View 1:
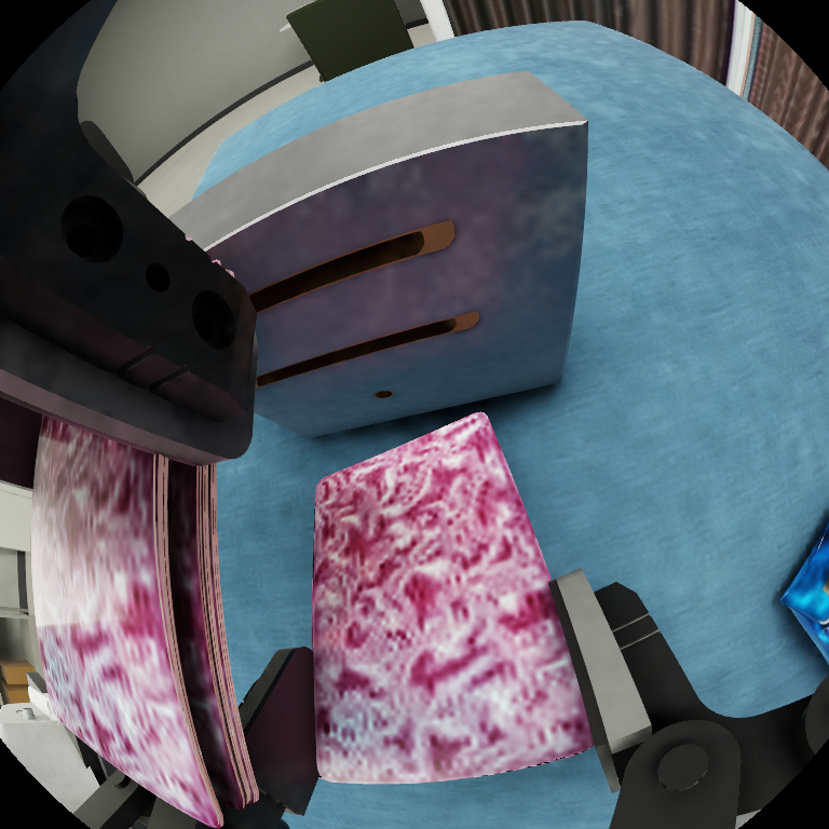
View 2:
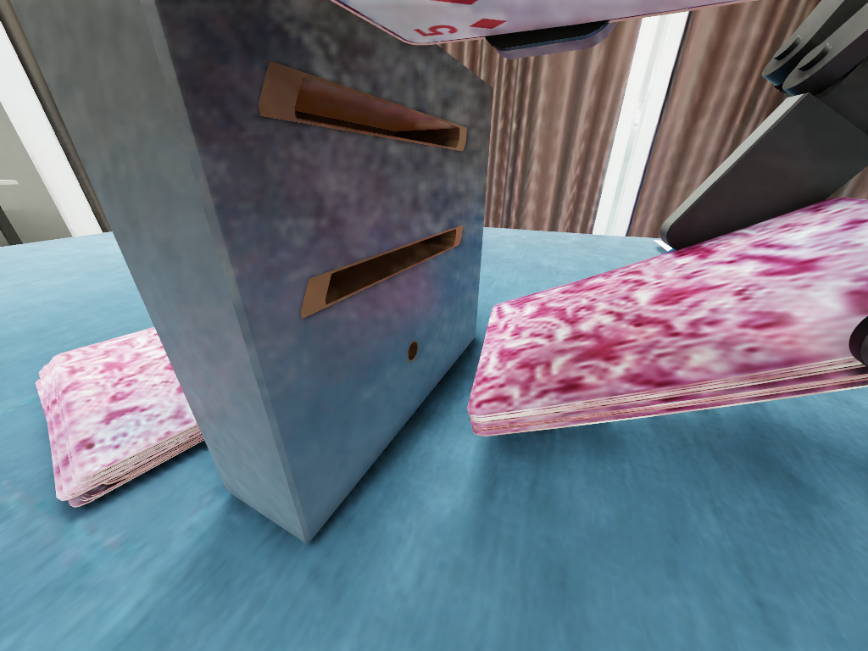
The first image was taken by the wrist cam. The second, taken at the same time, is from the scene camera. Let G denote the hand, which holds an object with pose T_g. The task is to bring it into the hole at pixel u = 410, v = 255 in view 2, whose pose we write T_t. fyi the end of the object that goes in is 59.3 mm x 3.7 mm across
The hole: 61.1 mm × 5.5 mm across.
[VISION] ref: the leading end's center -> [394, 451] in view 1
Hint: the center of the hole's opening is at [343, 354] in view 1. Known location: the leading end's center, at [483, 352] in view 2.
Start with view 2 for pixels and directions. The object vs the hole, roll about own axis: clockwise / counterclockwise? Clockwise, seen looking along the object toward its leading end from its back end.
Counterclockwise
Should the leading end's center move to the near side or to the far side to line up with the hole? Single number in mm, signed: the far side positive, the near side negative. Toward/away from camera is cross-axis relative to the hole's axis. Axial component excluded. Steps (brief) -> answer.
View 2: leading end at [483, 352], hole at [410, 255]
View 1: leading end at [394, 451], hole at [343, 354]
Let g be the gap along the axis, d the offset away from view 2's camera, and s the offset downward in view 2
s ≈ 21.6 mm
In view 2 it looks 23.0 mm out along the axis: 0.87 g + 0.5 d - 0.08 s = 23.0
In view 1 it looks 13.7 mm across the axis (right is positive): 1.0 d + 0.03 s = 13.7
Solving: g = 20.9 mm, d = 13.1 mm
Final answer: -13.1
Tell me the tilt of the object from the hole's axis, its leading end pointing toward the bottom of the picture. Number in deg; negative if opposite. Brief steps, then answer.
Leading end at [483, 352]
50 mm back along its center line: [707, 294]
If it were straight, that would be at [710, 408]
The difference has a component of 111.7 px toward the top of the picture
At about 4.79 px/mm, that's 111.7 / 4.79 = 23.3 mm
Its back end leans asin(23.3 / 50) = 28° that way, so its leading end points toward the bottom of the picture
Final answer: 28
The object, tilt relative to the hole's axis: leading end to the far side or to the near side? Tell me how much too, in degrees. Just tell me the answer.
Far side, 2 degrees
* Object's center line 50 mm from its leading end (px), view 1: [415, 615]
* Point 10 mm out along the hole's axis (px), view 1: [344, 388]
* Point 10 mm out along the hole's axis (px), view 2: [445, 260]
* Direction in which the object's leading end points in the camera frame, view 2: [-0.86, 0.28, 0.42]
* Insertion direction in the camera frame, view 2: [-0.89, -0.20, 0.40]
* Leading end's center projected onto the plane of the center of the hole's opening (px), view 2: [417, 335]
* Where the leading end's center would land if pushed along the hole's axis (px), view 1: [387, 388]
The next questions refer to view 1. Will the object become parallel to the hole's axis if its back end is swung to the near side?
No
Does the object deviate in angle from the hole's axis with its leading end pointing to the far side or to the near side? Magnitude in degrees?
Far side, 28 degrees
